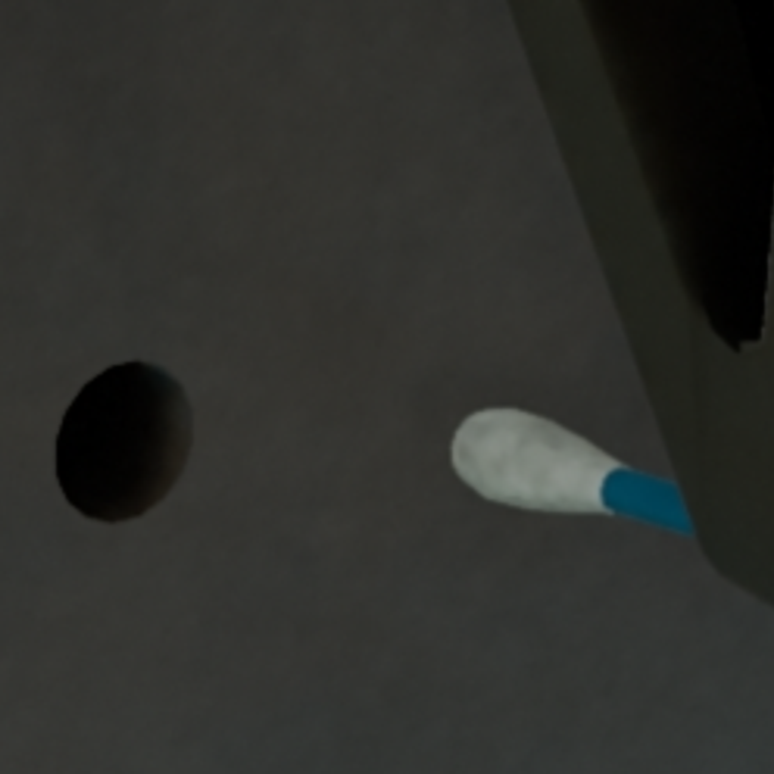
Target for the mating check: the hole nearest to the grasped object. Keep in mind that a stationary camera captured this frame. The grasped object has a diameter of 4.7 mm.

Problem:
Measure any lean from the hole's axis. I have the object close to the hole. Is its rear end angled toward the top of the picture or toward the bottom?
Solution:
Top

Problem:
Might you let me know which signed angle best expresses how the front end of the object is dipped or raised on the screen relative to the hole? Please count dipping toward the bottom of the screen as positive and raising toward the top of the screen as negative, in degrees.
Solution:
+3°

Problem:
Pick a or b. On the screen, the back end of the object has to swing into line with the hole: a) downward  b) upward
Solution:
a

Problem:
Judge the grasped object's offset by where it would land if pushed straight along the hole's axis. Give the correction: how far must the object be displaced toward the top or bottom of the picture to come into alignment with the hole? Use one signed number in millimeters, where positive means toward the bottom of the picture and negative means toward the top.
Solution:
+7.4 mm

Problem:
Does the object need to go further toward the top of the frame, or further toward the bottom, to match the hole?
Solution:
Further toward the bottom

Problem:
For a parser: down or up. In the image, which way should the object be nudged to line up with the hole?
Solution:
down

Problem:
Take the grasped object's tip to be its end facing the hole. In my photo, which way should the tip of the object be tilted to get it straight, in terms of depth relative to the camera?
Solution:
Toward the camera
